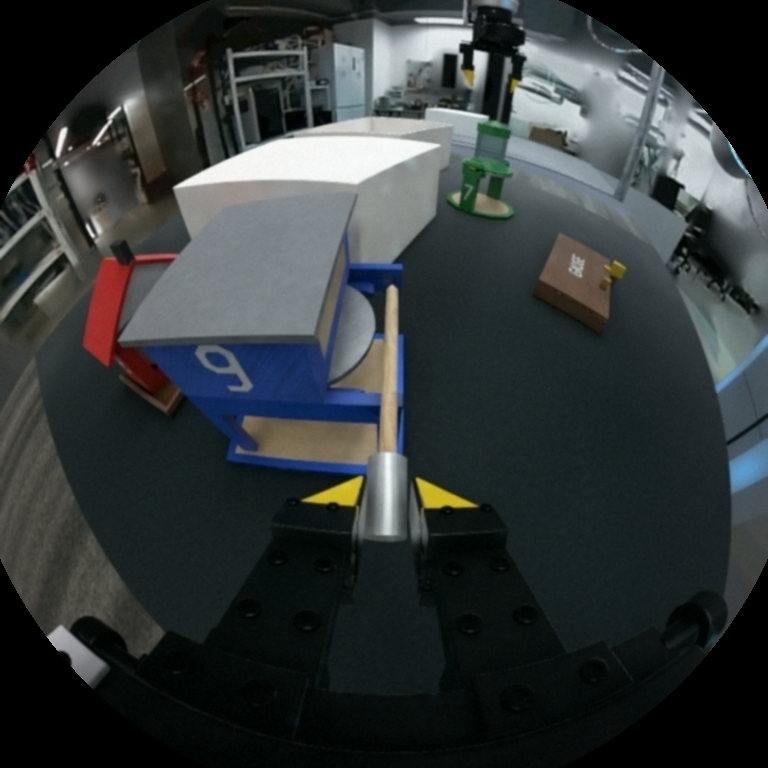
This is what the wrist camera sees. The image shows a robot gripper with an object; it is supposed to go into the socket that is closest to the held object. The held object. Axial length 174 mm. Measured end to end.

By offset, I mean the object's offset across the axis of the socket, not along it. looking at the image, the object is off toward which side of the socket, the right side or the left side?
the right side
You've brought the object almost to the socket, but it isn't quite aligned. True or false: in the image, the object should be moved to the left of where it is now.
True
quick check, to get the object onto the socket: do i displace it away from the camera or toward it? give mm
away from the camera, 4.4 mm
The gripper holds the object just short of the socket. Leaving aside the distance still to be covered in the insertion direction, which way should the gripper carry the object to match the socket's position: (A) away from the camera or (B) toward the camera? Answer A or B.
A
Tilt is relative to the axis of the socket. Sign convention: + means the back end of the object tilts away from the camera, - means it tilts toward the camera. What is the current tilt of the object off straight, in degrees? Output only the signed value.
-6.7
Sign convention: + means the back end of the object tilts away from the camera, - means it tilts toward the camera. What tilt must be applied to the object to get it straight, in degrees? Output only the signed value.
+6.7
